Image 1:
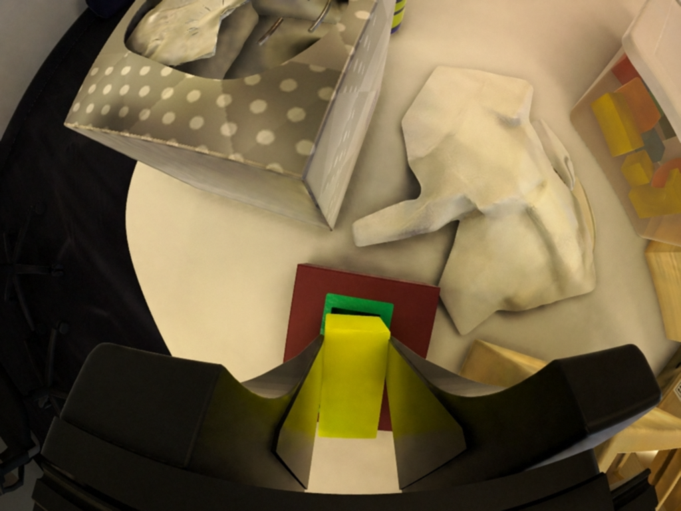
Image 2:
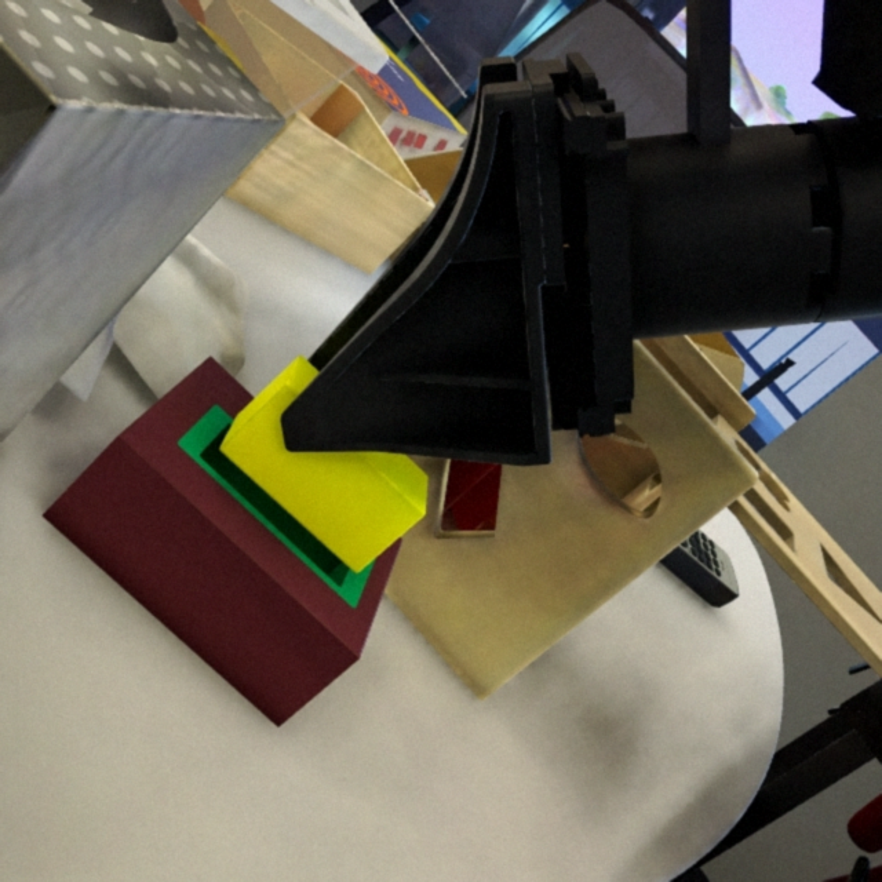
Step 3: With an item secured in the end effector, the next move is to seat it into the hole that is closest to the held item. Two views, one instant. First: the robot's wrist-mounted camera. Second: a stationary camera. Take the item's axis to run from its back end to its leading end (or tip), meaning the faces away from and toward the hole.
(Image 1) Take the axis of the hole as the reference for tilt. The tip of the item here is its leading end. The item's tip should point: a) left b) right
b
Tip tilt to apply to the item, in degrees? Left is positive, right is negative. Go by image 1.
-3°
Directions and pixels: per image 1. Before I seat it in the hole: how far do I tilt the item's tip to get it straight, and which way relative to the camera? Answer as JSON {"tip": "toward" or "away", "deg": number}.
{"tip": "away", "deg": 2}
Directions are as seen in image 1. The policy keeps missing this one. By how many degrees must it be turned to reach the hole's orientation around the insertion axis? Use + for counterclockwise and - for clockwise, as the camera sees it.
-5°
